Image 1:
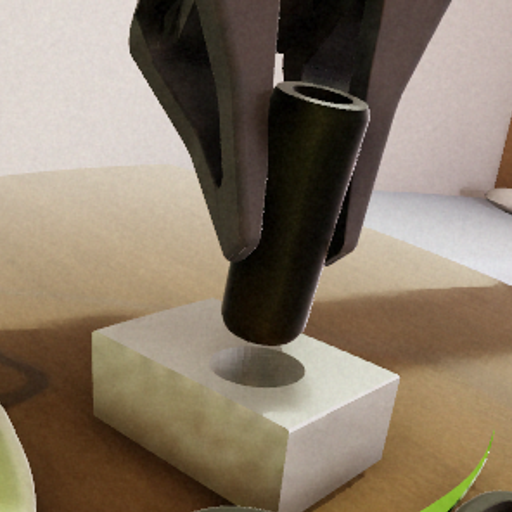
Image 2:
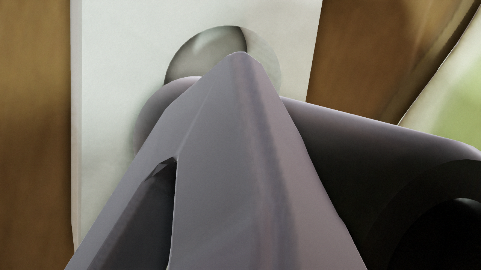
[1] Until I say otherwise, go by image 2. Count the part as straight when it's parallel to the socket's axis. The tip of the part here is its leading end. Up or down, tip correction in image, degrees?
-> Up 10.9°
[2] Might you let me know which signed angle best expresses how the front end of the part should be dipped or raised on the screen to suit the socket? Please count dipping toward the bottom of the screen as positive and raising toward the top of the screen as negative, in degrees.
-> -10.9°
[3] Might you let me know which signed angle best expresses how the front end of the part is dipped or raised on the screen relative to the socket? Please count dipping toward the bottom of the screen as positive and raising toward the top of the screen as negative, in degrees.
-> +10.9°
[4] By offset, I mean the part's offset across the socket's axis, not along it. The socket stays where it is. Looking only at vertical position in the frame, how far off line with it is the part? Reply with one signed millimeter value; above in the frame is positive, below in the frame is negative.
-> -5.3 mm
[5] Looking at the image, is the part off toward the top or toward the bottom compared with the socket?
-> It's off toward the bottom of the image.
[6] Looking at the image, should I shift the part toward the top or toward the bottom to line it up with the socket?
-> Shift it toward the top of the image.
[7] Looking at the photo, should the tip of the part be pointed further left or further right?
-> It should be pointed further right.
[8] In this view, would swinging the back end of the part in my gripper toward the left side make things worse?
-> No
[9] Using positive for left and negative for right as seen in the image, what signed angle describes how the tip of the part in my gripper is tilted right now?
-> 7.1°
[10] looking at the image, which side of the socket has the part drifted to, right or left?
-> left
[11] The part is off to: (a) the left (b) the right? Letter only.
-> a
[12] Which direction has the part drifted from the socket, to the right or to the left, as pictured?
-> It has drifted to the left.
